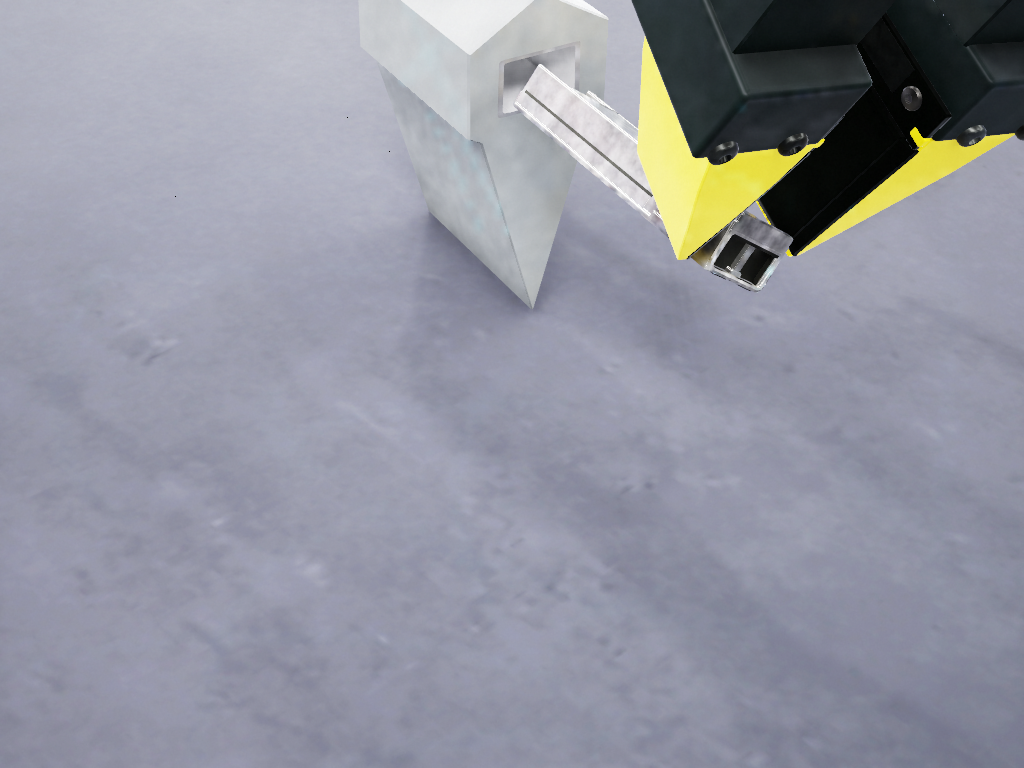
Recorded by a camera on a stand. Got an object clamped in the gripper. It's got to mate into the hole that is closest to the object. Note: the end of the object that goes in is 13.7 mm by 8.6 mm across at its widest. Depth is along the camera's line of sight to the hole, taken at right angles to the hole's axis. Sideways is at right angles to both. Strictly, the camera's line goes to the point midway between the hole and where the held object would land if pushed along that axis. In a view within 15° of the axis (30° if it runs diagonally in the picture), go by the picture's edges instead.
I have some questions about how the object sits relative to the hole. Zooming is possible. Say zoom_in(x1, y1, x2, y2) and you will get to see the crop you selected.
zoom_in(390, 0, 710, 320)
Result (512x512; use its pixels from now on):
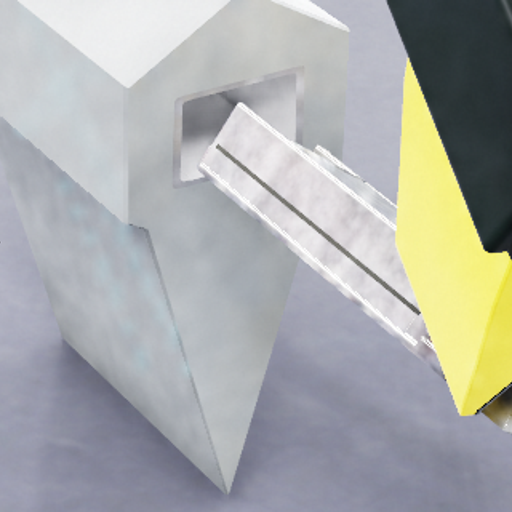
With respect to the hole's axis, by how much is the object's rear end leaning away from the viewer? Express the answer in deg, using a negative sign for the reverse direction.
0
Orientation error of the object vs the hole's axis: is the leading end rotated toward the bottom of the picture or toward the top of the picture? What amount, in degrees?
Up, 1 deg
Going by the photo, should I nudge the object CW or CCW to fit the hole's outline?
Nudge it 37° CCW.
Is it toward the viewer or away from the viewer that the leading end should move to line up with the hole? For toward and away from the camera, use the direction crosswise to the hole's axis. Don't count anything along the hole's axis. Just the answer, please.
Away
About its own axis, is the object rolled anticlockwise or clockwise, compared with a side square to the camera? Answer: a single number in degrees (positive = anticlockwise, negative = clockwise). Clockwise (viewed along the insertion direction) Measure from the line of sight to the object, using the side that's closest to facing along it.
8
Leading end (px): (256, 154)
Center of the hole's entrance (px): (239, 127)
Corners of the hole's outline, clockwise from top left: (181, 102), (298, 71), (294, 151), (180, 183)
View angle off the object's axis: 42 deg
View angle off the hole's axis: 41 deg
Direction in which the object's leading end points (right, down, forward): [-0.50, -0.54, 0.68]
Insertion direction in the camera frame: [-0.51, -0.53, 0.67]
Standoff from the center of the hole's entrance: 8.1 mm
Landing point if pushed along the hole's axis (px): (217, 124)
